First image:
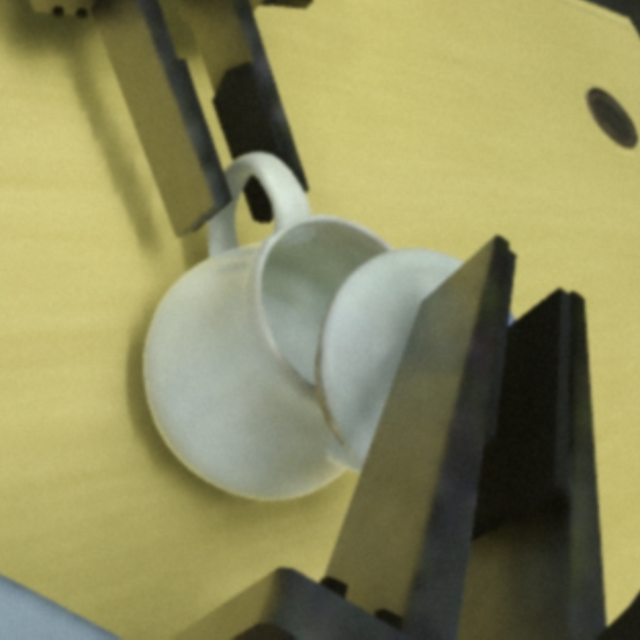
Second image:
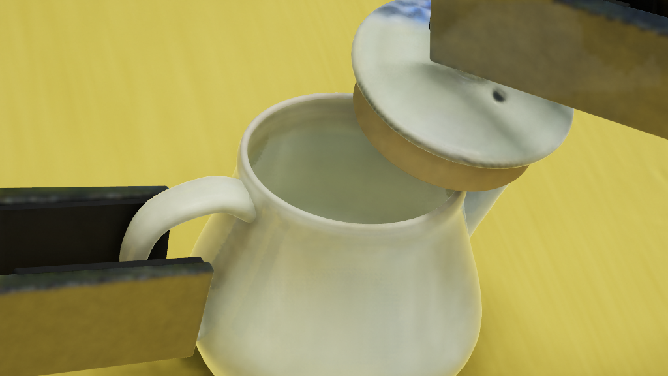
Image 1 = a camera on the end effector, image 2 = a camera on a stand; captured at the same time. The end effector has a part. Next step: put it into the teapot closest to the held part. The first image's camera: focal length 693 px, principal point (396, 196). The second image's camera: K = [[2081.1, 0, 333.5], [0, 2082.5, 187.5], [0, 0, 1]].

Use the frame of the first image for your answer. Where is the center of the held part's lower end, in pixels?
(402, 374)

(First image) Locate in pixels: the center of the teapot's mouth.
(350, 305)

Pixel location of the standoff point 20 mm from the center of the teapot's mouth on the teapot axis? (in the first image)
(389, 276)

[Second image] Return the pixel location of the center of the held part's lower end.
(444, 120)

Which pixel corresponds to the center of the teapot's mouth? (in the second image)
(354, 156)

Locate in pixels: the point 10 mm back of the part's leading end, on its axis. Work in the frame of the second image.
(456, 94)

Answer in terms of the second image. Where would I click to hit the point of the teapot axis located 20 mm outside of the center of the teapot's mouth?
(363, 95)

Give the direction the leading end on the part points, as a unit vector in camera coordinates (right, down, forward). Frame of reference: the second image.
[-0.29, 0.66, 0.69]

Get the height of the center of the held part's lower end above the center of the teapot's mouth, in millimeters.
9.0

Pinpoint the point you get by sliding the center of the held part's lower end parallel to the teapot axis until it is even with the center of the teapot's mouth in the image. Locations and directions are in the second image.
(439, 146)

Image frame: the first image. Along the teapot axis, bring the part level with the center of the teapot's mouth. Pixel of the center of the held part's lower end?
(383, 385)

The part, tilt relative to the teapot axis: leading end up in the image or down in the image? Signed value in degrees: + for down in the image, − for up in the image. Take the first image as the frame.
-3.5

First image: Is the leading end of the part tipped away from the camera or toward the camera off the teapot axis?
away

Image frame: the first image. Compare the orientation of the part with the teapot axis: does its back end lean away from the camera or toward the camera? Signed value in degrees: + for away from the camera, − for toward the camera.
-13.5
